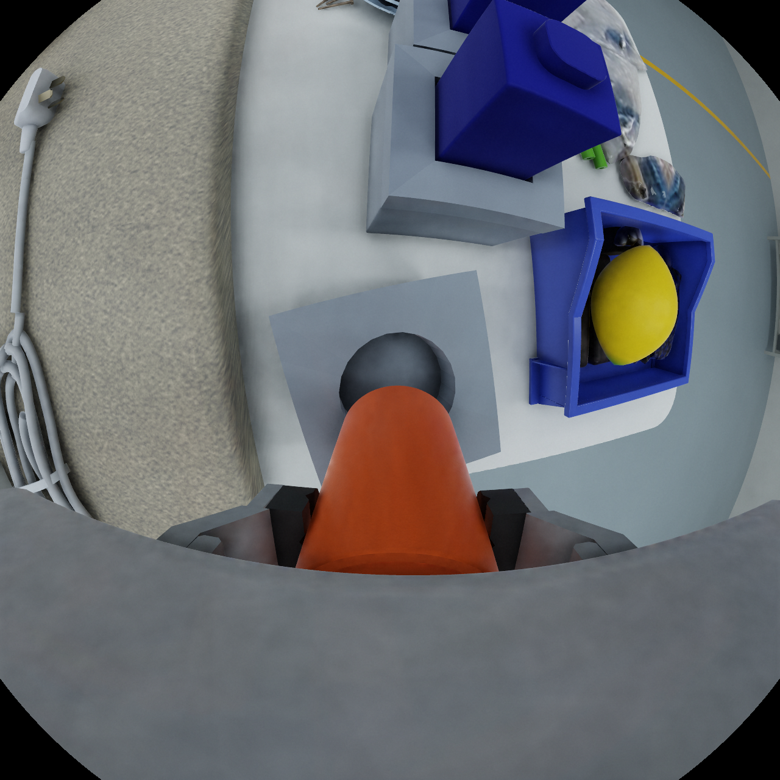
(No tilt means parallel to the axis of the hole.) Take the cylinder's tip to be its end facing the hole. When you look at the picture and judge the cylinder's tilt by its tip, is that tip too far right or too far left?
The tip is too far right.

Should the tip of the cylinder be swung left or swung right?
It should be swung left.

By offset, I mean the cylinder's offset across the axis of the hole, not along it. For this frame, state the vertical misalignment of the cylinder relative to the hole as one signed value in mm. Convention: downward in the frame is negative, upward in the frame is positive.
-18 mm

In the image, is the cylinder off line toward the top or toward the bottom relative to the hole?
Toward the bottom

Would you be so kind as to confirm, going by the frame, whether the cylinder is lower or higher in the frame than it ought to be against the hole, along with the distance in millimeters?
Lower, 18 mm

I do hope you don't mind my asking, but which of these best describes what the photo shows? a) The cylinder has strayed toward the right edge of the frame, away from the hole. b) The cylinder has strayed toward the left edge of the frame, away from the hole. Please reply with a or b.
b

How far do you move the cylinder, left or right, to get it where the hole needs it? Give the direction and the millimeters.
2 mm right

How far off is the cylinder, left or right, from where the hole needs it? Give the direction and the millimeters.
2 mm left

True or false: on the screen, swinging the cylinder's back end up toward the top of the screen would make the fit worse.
False
